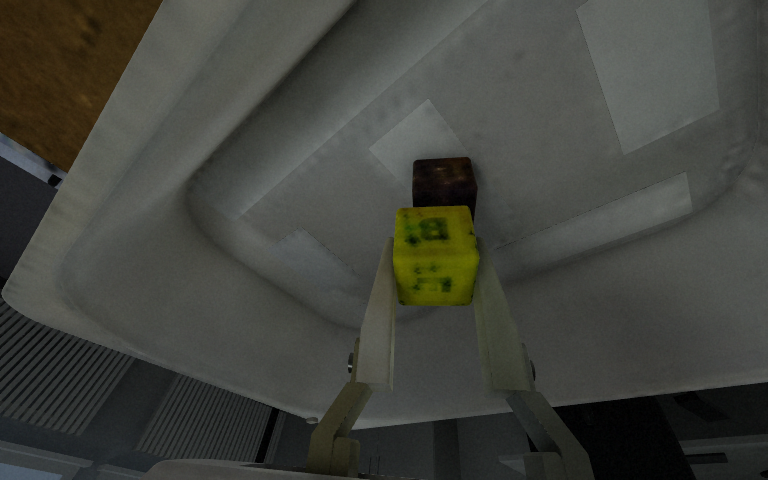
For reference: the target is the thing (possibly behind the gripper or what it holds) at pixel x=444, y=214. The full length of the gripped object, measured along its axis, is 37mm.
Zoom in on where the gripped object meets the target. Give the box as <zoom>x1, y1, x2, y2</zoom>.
<zoom>340, 130, 510, 300</zoom>
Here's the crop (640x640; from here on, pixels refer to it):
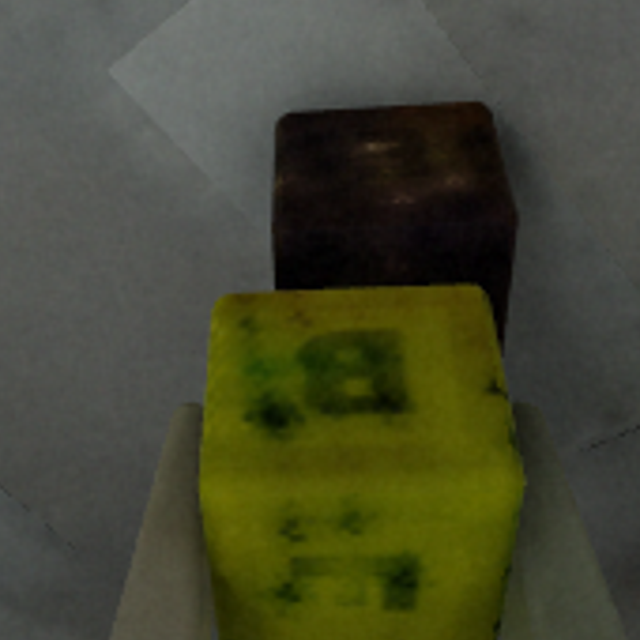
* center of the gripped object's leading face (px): (347, 379)
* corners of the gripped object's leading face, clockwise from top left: (213, 286), (486, 276), (465, 462), (230, 466)
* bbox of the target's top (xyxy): [275, 217, 518, 402]
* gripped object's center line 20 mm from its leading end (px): (352, 484)
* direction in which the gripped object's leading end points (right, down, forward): [0.08, -0.71, 0.70]
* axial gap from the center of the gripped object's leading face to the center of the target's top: 19.4 mm
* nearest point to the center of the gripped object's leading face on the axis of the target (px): (399, 399)
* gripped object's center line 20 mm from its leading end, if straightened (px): (351, 480)
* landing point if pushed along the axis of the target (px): (343, 298)

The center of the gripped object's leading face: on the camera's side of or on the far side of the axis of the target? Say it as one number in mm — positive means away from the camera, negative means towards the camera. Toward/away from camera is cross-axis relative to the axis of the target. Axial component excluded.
-4.6

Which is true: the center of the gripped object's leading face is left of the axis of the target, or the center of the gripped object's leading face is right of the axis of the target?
left

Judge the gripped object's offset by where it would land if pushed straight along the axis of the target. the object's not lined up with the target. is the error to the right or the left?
to the left

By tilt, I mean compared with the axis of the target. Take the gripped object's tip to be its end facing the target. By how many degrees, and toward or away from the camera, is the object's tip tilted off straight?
2 degrees, toward the camera.

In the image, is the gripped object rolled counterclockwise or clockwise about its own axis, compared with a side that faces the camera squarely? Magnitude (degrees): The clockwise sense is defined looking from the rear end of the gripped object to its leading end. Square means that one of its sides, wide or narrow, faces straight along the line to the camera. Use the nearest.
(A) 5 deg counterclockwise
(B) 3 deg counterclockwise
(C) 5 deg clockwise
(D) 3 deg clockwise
D
